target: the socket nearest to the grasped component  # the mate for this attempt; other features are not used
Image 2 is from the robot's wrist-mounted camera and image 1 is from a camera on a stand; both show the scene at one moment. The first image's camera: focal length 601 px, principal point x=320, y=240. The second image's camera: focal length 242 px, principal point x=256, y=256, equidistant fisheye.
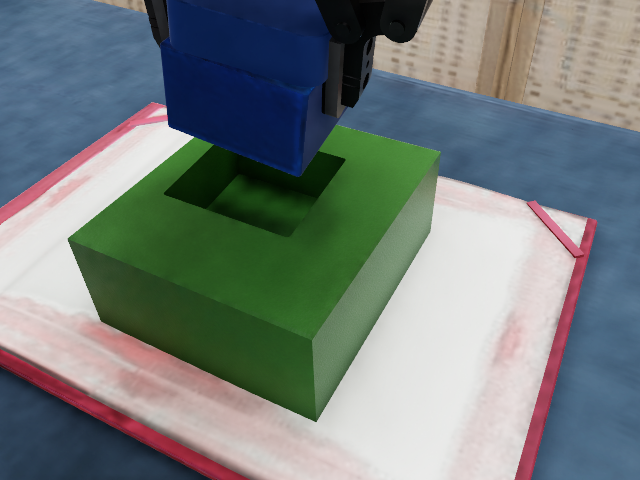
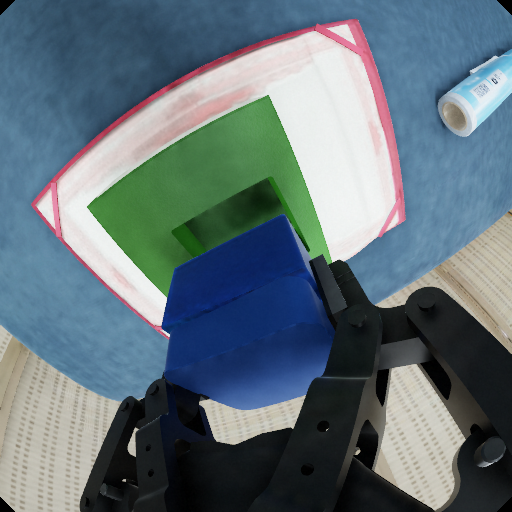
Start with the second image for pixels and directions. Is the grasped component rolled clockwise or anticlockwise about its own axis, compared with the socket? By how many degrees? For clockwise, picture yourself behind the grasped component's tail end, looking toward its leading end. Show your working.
Across its leading end, its midline runs from x=205, y=299 to x=311, y=253
Matched to the socket, that would run from x=204, y=298 to x=312, y=255
So it's rolled about 3° anticlockwise
Answer: 3° anticlockwise
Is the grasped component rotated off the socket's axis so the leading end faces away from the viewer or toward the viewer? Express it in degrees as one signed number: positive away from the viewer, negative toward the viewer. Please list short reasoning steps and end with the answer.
If it were straight, the grasped component would be seen about 41° from end-on
It's seen about 43° from end-on
Its tail end leans 43 - 41 = 2° away from the viewer, so its leading end points toward the viewer
Answer: -2
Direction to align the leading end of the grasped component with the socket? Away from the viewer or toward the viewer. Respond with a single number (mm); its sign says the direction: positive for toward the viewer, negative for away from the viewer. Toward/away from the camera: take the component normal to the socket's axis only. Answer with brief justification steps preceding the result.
The second image: leading end at x=255, y=278, socket at x=246, y=241
The first image: leading end at x=262, y=117, socket at x=257, y=176
Let g be the gap along the axis, d the offset away from the second image's camera, and s the offset to the right in the second image
s ≈ -1.9 mm
In the second image it looks 20.0 mm out along the axis: 0.53 g + 0.85 d + 0.01 s = 20.0
In the first image it looks 25.2 mm out along the axis: 0.81 g + 0.4 d + 0.42 s = 25.2
Solving: g = 29.6 mm, d = 5.1 mm
Answer: +5.1
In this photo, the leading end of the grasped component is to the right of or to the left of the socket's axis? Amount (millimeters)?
1.9 mm left
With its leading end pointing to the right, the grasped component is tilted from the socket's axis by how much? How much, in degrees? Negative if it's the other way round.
+8
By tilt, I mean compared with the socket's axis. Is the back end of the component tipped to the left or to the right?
left
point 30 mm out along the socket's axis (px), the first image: x=250, y=119
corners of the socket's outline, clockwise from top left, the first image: x=156, y=191, x=233, y=127, x=353, y=160, x=287, y=237
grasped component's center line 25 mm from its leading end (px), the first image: x=263, y=65
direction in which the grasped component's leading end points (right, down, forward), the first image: [-0.09, 0.70, 0.71]
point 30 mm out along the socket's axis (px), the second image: x=256, y=270
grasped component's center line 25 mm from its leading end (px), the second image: x=260, y=314
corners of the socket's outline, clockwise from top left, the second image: x=170, y=230, x=277, y=172, x=310, y=251, x=222, y=296
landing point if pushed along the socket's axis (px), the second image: x=245, y=249
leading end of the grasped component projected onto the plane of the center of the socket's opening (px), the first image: x=267, y=172
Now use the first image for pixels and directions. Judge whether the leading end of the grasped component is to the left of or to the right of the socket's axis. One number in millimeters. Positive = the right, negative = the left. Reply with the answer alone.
+5.0
